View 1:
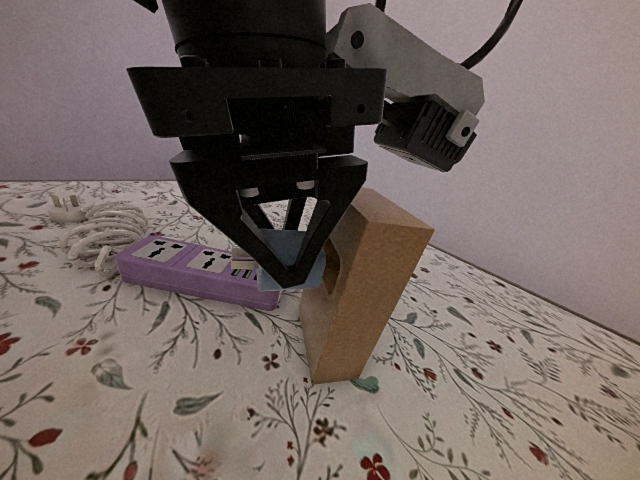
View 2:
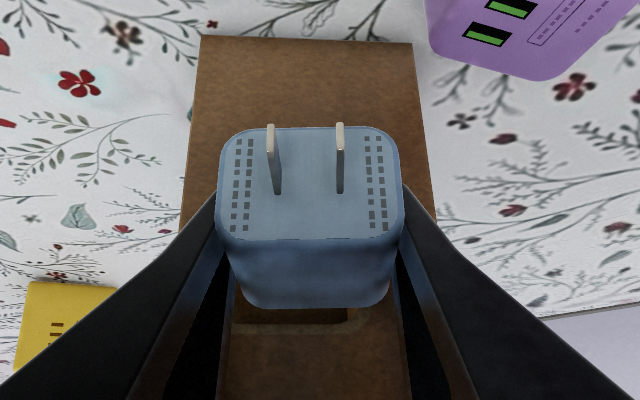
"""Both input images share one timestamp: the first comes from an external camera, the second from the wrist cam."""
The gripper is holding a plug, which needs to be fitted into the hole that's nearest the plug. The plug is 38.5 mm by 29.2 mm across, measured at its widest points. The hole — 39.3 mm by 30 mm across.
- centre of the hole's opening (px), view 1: (328, 263)
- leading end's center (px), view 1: (315, 258)
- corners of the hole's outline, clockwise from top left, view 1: (326, 231), (342, 262), (330, 300), (317, 264)
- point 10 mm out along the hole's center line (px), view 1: (314, 262)
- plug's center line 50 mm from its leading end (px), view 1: (239, 258)
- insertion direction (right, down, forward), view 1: [0.95, 0.08, 0.29]
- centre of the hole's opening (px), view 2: (288, 271)
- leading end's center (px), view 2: (314, 257)
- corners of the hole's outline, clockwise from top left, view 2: (220, 222), (355, 224), (361, 324), (212, 324)
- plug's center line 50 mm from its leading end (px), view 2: (306, 151)
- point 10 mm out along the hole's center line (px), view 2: (288, 256)
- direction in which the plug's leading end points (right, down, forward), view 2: [0.02, 0.49, 0.87]
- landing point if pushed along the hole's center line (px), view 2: (313, 268)
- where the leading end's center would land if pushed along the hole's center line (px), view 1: (325, 259)

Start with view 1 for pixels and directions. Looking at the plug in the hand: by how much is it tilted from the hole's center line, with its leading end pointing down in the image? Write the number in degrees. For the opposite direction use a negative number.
-3

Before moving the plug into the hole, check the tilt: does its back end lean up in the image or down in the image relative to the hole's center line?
down

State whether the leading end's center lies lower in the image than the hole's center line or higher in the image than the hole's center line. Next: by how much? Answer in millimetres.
higher, 3.1 mm

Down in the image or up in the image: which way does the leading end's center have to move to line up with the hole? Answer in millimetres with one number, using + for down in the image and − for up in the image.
3.1

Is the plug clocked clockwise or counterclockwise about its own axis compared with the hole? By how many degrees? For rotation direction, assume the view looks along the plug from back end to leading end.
clockwise, 1°

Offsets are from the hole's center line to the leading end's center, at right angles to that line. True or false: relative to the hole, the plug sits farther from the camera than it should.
True

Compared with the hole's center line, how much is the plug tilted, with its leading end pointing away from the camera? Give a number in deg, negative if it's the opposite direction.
5

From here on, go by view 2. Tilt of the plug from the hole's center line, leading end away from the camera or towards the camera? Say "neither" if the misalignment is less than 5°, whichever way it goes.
neither
